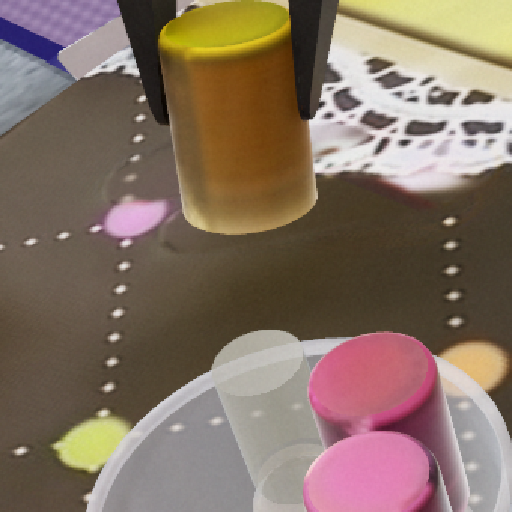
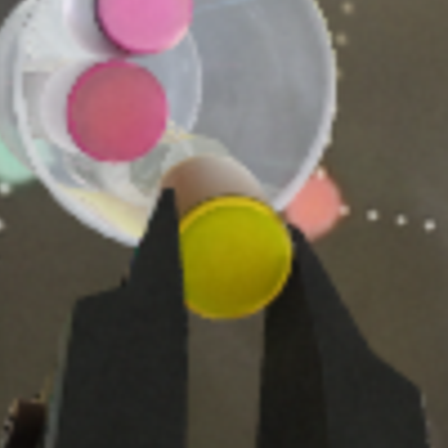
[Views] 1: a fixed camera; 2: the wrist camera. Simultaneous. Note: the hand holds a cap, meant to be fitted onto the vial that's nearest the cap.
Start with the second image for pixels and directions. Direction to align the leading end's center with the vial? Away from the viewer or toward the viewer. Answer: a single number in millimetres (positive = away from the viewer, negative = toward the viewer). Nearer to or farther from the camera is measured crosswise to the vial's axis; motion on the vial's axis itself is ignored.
4.4
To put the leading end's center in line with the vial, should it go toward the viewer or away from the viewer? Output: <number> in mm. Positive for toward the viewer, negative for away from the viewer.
-4.4
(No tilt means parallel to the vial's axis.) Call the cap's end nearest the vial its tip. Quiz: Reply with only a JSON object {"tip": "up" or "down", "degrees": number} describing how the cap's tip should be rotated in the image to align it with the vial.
{"tip": "down", "degrees": 12}
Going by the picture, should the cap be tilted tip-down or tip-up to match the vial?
tip-down
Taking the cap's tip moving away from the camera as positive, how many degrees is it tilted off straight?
7°
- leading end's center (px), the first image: [250, 202]
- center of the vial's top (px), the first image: [257, 362]
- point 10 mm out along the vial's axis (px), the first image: [236, 305]
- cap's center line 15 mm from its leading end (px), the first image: [235, 91]
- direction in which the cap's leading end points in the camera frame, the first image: [0.14, 0.84, 0.52]
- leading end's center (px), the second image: [206, 210]
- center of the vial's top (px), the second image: [198, 174]
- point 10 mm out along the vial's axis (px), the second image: [217, 178]
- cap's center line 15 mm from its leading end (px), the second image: [220, 240]
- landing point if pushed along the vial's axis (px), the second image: [164, 197]
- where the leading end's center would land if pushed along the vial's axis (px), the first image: [293, 332]
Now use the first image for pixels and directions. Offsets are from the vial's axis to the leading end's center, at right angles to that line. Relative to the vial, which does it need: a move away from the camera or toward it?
toward
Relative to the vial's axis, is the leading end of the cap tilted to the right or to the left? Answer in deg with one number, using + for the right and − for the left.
-10
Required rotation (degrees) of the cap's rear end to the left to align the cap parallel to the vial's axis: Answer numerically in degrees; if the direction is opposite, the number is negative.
10
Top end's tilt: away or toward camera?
away
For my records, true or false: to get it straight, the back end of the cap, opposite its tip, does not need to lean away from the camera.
True
